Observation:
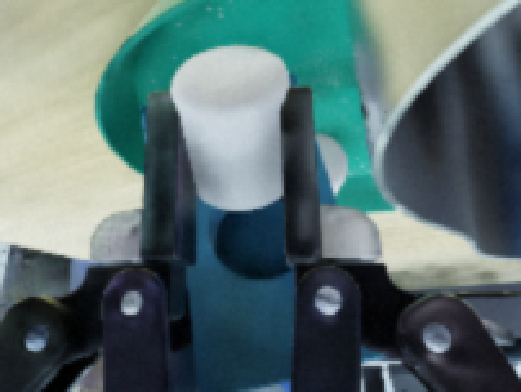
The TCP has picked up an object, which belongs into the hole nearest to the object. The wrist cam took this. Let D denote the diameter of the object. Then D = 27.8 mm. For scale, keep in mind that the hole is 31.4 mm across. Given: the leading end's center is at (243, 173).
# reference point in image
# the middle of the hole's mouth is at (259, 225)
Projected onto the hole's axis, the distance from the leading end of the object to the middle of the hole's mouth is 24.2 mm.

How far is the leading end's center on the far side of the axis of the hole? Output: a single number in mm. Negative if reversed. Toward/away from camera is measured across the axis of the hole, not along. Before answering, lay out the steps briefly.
Leading end at (243, 173), hole at (259, 225)
Gap along the axis ≈ 24.2 mm
Pushed straight in, it lands at (247, 202)
Its miss has a component of 24.5 px to the far side
Scale that way ≈ 3.18 px/mm
Offset = 24.5 / 3.18 = 7.7 mm
Answer: +7.7

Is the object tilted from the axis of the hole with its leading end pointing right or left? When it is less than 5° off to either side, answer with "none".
none

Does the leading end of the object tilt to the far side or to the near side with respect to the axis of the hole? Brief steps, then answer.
If it were straight, the object would be seen about 22° from end-on
It's seen about 44° from end-on
Its back end leans 44 - 22 = 22° to the far side, so its leading end points to the near side
Answer: near side
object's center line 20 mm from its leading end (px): (234, 116)
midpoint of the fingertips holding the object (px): (234, 103)
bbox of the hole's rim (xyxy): [208, 177, 312, 279]
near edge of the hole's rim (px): (266, 279)
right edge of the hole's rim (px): (311, 219)
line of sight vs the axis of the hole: 16°
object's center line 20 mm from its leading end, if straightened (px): (238, 141)
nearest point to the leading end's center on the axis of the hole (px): (257, 199)
